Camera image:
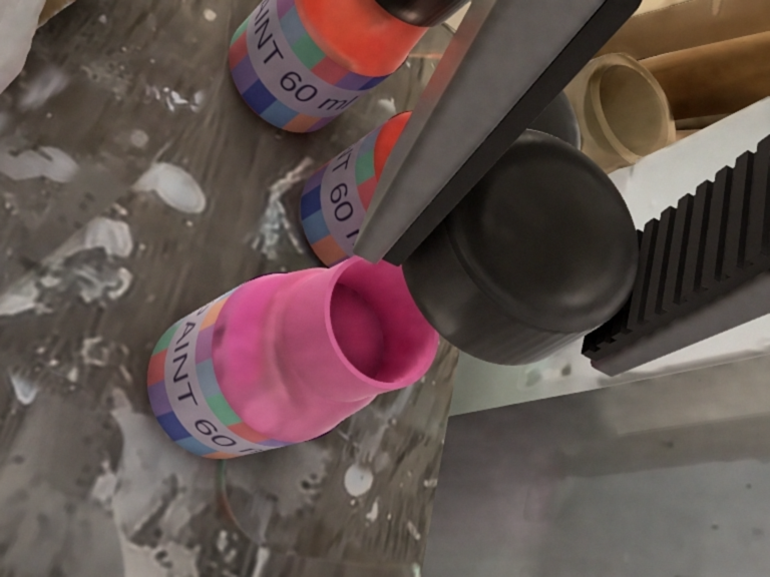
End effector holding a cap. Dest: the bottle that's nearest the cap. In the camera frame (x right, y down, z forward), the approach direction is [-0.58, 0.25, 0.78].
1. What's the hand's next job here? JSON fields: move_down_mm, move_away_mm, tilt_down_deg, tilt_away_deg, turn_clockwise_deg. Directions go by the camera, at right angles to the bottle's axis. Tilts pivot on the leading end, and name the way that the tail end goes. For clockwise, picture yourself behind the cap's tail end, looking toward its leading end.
{"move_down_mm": 1.5, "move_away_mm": -1.7, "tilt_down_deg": 11, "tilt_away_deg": 10, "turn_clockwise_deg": 0}
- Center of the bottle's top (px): [384, 319]
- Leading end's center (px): [494, 266]
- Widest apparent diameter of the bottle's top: 141 px
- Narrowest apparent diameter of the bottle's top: 110 px
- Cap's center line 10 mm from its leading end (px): [524, 242]
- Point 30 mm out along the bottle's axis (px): [485, 280]
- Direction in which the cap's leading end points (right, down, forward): [-0.36, 0.37, 0.86]
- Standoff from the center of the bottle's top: 31.6 mm
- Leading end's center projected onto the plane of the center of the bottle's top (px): [388, 309]
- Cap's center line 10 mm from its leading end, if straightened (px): [536, 250]
